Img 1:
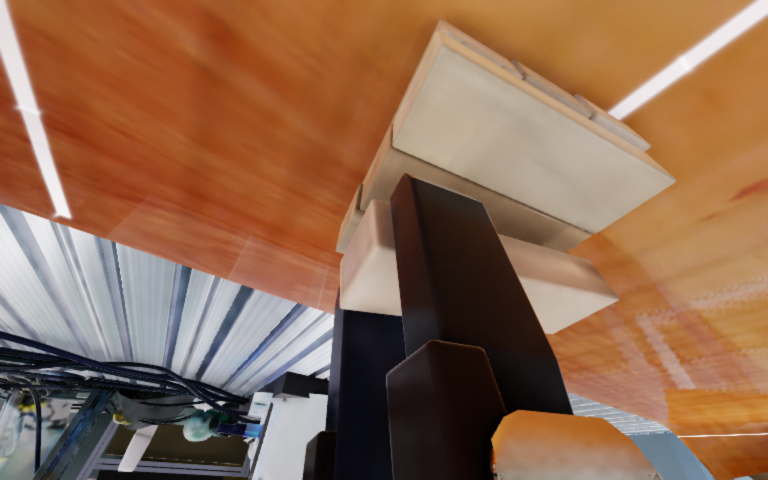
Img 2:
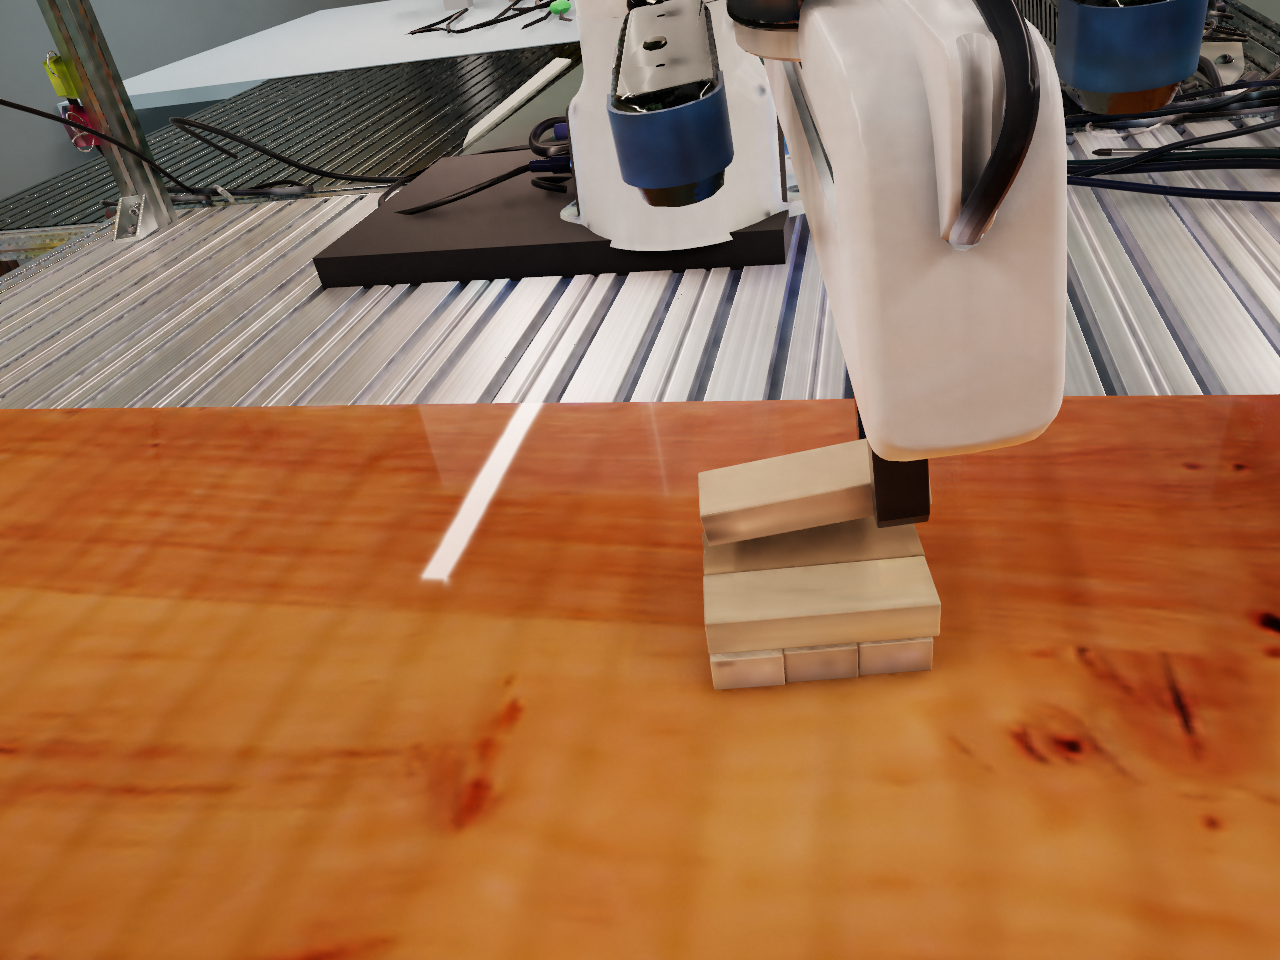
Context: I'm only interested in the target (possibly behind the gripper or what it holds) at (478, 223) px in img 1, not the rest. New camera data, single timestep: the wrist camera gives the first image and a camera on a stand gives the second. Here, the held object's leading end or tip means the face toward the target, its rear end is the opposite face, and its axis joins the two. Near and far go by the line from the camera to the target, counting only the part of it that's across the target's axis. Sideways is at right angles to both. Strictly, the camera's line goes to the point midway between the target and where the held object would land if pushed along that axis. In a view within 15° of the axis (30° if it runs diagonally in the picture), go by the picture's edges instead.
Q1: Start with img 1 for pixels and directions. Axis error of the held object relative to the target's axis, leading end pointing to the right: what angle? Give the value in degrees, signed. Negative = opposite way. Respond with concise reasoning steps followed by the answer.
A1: Leading end at (473, 260)
10 mm back along its center line: (485, 289)
If it were straight, that would be at (479, 289)
The difference has a component of 5.2 px to the right
At about 3.84 px/mm, that's 5.2 / 3.84 = 1.4 mm
Its rear end leans asin(1.4 / 10) = 8° that way, so its leading end points to the left
Answer: -8
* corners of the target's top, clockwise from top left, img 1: (389, 146), (595, 235), (536, 273), (357, 210)
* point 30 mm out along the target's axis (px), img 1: (501, 306)
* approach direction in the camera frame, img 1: [0.05, -0.74, 0.67]
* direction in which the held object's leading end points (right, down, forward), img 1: [-0.10, -0.73, 0.67]
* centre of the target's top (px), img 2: (808, 542)
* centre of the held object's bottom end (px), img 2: (813, 504)
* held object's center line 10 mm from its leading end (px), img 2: (809, 482)
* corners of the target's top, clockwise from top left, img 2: (701, 530), (911, 510), (926, 554), (702, 574)
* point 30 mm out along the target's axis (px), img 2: (805, 472)
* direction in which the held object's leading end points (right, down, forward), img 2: [0.27, 0.76, 0.59]
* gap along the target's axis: 14.1 mm
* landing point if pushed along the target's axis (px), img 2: (815, 536)
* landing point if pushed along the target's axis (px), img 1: (466, 226)
